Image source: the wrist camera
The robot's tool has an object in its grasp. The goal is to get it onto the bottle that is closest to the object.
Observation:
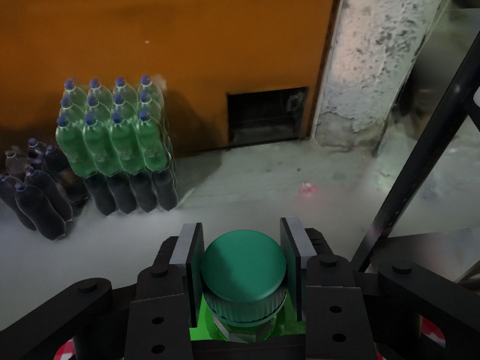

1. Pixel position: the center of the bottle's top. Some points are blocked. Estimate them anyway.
(245, 301)

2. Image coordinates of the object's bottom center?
(244, 286)

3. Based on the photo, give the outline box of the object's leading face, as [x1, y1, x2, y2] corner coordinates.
[203, 252, 286, 327]

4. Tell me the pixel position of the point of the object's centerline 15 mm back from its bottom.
(243, 264)

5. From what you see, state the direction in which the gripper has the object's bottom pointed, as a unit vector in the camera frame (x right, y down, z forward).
[0.04, 0.71, 0.70]

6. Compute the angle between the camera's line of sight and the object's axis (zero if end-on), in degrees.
30 degrees

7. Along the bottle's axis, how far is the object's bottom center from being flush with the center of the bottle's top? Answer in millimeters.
5 mm

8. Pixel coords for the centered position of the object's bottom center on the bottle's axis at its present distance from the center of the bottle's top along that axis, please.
(245, 296)

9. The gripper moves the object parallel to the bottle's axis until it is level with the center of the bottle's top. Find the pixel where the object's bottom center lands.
(244, 292)

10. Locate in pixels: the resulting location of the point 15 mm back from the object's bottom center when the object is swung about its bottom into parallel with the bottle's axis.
(245, 270)

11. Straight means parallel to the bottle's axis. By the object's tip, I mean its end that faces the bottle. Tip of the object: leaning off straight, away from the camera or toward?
Toward

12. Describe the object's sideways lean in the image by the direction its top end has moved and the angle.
Left, 2°

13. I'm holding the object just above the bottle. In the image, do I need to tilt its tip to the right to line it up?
No

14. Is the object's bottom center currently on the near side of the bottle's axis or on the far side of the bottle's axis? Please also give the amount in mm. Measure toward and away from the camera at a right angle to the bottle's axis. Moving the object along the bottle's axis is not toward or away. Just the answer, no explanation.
far side, 4 mm
